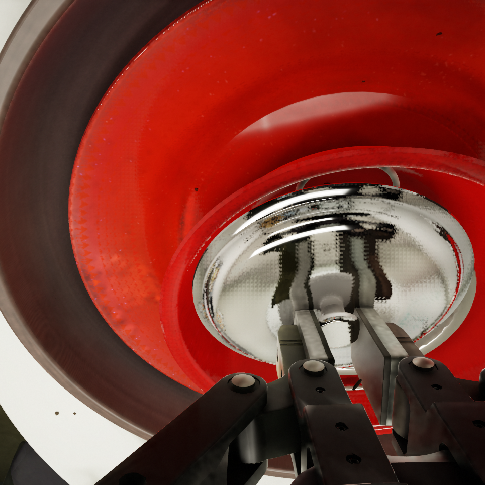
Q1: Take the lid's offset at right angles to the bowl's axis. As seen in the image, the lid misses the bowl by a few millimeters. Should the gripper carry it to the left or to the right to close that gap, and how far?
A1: To the right, 8.4 mm
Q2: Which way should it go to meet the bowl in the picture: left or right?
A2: Right
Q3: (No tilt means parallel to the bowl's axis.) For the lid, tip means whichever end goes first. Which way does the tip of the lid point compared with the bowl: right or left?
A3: Left
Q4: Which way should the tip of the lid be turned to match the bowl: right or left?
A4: Right
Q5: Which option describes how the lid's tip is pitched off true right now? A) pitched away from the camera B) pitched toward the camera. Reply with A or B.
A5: B
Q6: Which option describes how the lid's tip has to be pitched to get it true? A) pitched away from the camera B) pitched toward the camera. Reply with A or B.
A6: A
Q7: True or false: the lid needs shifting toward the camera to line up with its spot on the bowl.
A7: False
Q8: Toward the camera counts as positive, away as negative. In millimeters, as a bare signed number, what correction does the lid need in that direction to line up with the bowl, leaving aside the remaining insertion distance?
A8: -32.5
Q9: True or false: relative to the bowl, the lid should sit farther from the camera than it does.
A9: True
